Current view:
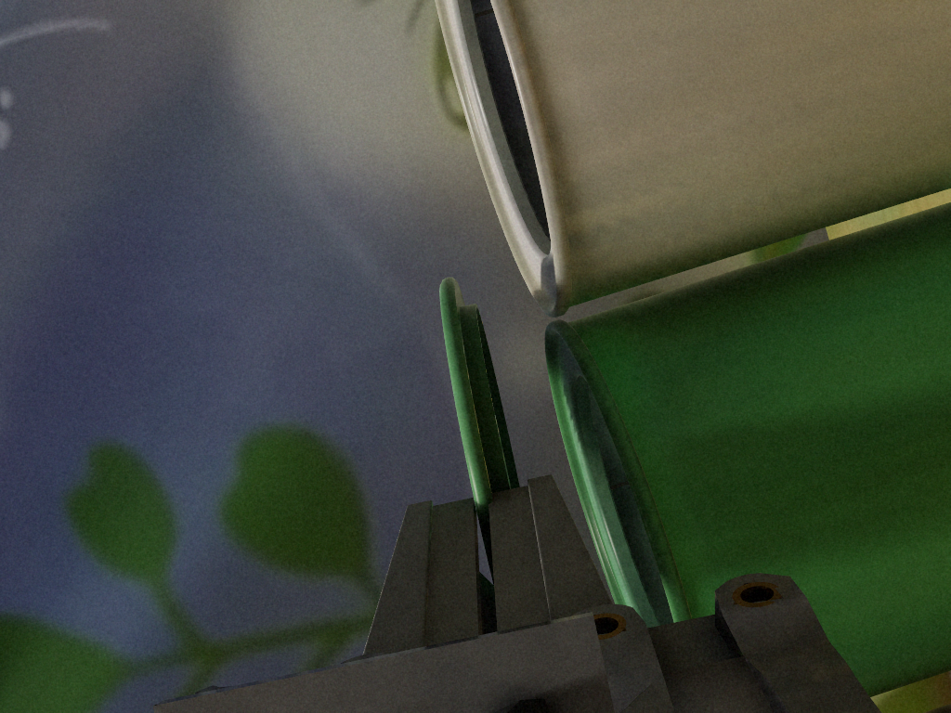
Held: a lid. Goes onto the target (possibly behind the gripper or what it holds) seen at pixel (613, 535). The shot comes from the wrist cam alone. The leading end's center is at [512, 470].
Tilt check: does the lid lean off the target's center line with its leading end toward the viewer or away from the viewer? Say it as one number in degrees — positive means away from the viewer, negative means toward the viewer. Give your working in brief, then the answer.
If it were straight, the lid would be seen about 87° from end-on
It's seen about 92° from end-on
Its rear end leans 92 - 87 = 5° away from the viewer, so its leading end points toward the viewer
So: -5
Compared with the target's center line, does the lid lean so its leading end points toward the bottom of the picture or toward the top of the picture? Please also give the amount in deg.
down, 6°
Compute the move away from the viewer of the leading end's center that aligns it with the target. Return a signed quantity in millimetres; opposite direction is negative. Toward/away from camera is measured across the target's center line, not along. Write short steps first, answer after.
Leading end at [512, 470], target at [613, 535]
Gap along the axis ≈ 18.8 mm
Pushed straight on, it lands at [594, 444]
Its miss has a component of 9.9 px toward the viewer
Scale that way ≈ 0.54 px/mm
Offset = 9.9 / 0.54 = 18.3 mm
So: 18.3
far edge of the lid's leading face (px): [517, 476]
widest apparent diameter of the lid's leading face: 347 px
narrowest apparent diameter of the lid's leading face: 10 px
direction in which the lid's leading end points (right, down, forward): [0.98, -0.21, -0.04]
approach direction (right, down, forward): [0.95, -0.30, 0.05]
